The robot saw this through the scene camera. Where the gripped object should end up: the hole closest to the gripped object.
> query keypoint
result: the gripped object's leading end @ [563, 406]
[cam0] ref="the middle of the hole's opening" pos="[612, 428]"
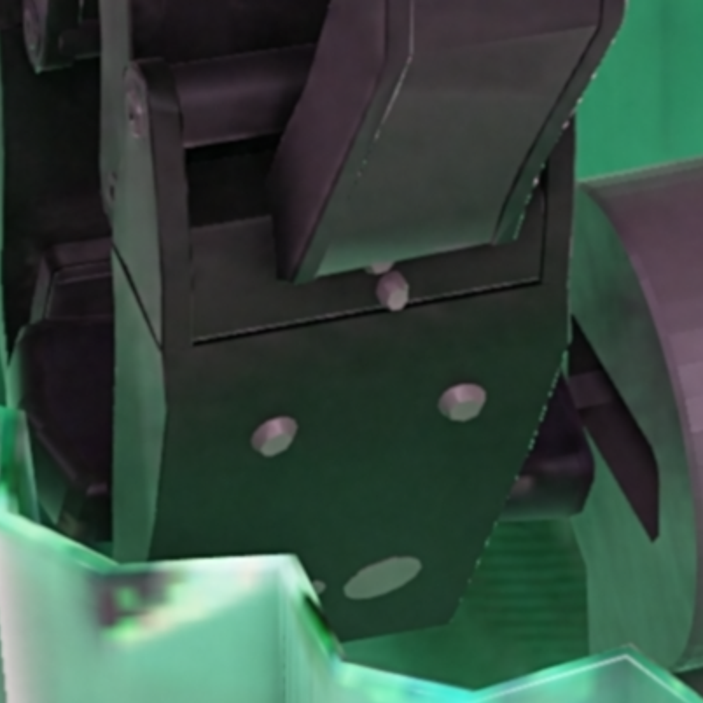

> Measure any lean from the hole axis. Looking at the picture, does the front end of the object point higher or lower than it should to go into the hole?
lower
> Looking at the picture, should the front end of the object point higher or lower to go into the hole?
higher
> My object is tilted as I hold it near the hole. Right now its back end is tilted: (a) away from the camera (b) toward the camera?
b
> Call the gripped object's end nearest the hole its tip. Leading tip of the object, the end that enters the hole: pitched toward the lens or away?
Away
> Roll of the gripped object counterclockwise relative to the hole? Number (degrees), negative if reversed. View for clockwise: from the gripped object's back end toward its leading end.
-13
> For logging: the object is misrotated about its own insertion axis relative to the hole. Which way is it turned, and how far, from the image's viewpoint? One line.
clockwise 13 degrees
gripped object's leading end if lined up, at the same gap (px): [582, 434]
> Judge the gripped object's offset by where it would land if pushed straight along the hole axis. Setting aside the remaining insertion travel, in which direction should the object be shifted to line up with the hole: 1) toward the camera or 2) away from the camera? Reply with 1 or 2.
1
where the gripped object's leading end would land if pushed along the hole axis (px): [593, 400]
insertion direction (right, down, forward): [0.95, -0.19, 0.25]
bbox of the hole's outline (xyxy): [566, 314, 659, 543]
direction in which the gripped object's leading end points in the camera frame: [0.93, -0.04, 0.36]
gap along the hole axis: 2.5 mm
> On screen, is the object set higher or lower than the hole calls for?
higher
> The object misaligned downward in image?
No
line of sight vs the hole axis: 75°
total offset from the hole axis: 4.5 mm
